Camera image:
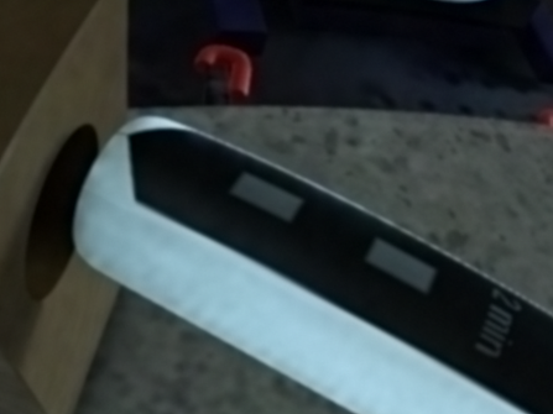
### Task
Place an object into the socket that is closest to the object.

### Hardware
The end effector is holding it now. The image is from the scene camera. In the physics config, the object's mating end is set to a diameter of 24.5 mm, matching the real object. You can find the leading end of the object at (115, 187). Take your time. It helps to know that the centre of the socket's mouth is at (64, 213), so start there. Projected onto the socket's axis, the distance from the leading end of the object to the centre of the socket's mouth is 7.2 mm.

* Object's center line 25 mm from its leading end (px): (271, 261)
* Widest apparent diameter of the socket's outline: 185 px
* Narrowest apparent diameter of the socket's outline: 52 px
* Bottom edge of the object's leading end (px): (82, 259)
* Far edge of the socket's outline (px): (86, 217)
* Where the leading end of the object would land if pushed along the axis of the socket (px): (69, 173)
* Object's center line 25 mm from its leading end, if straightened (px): (281, 238)
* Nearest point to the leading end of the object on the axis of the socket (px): (108, 226)
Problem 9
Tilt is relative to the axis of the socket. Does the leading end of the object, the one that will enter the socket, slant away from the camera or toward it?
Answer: away
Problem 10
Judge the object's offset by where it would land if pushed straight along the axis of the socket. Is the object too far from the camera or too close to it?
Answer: Too close to the camera, by 3 mm.
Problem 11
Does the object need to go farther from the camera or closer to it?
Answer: Farther from the camera, by 3 mm.
